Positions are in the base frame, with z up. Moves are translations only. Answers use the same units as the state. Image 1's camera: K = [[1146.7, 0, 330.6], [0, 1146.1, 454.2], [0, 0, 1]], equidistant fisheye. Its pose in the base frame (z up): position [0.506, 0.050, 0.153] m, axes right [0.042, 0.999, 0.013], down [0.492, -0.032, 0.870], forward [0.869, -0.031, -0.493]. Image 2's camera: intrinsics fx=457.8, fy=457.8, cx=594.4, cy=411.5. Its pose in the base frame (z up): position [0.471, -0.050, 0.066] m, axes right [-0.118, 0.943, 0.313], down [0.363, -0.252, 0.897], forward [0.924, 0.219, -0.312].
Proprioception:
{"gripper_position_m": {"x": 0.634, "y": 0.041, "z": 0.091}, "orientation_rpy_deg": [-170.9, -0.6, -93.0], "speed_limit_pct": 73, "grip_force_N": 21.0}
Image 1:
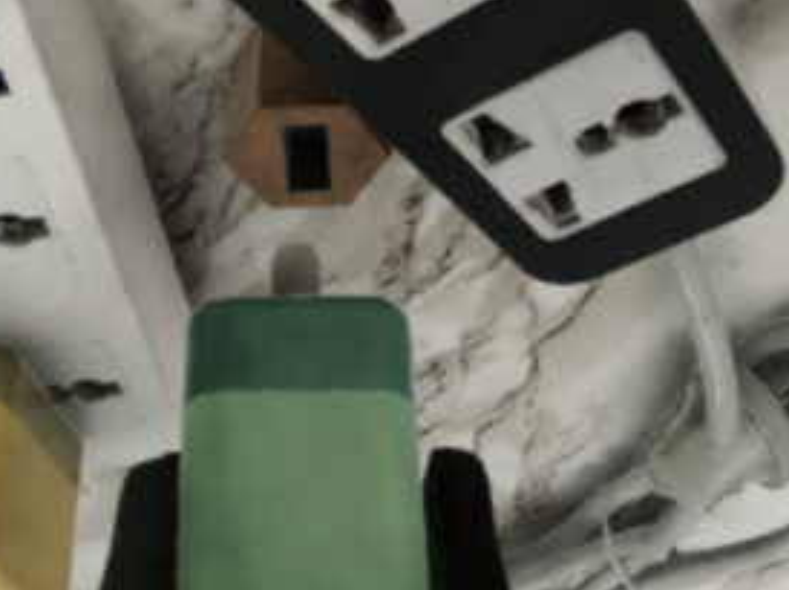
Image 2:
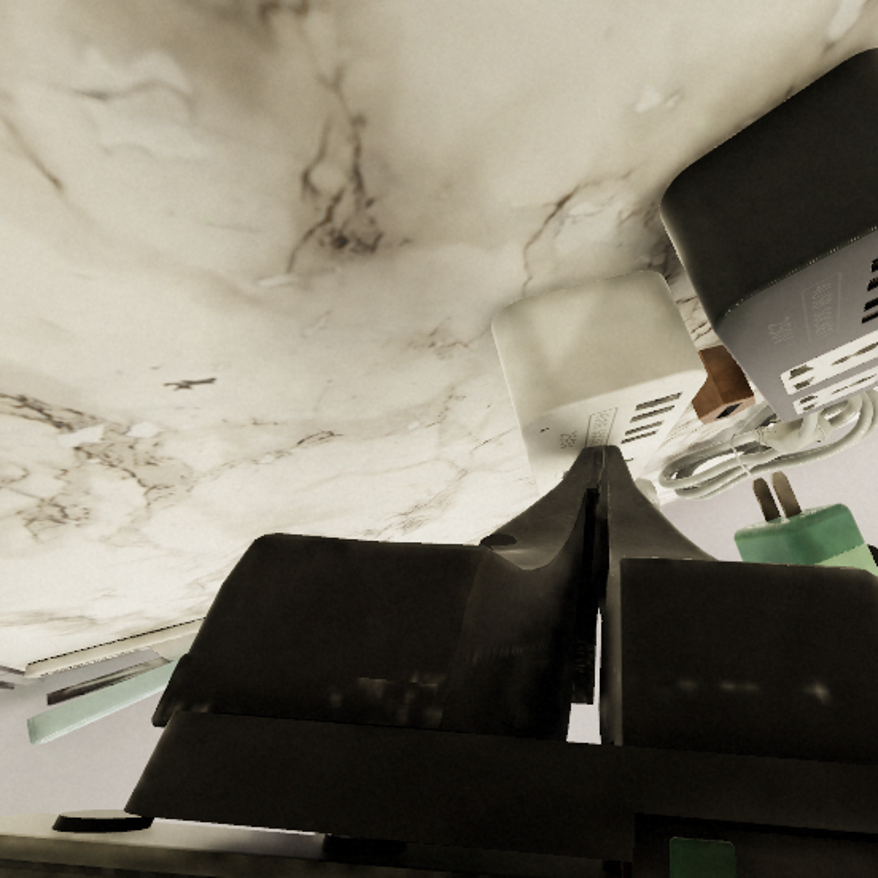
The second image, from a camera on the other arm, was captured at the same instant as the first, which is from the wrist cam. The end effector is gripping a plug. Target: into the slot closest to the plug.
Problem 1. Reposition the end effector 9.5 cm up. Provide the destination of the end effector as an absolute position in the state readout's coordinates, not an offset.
{"x": 0.634, "y": 0.041, "z": 0.186}
